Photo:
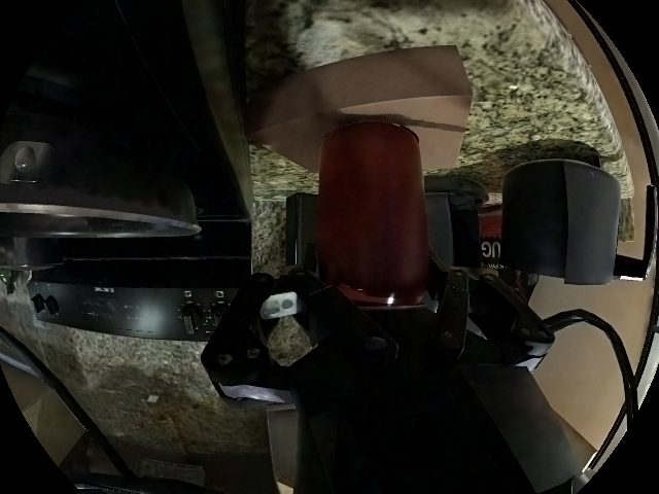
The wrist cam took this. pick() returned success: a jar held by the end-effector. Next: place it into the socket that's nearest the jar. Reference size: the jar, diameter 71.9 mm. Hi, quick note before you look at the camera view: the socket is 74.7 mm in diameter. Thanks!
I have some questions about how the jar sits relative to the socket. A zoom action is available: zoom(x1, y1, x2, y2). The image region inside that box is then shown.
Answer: zoom(230, 40, 570, 380)
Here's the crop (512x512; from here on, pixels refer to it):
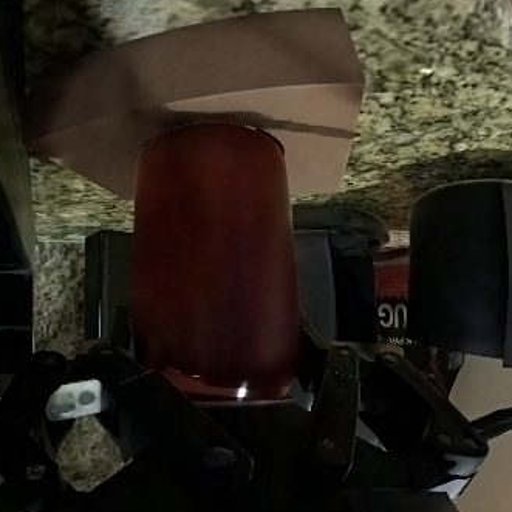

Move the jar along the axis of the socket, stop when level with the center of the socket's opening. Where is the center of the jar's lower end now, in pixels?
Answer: (209, 150)

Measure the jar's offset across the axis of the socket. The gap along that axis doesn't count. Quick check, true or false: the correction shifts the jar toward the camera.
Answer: False

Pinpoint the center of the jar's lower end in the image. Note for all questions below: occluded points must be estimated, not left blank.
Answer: (210, 162)

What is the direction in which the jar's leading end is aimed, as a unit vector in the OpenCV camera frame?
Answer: [0.02, -0.99, 0.14]

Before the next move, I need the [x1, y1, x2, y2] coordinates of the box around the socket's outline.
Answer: [139, 122, 284, 182]

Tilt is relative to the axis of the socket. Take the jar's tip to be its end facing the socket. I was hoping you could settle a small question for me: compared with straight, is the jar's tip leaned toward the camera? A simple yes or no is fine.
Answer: No

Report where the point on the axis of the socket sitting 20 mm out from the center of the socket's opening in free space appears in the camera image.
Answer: (213, 193)

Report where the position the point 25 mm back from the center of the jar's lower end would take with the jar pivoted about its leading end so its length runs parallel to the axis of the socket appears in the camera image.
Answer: (212, 210)

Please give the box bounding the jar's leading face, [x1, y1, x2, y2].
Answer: [139, 119, 280, 192]

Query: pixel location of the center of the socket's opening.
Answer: (212, 157)

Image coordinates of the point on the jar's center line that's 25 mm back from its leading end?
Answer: (212, 208)

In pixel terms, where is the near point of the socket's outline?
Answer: (210, 122)
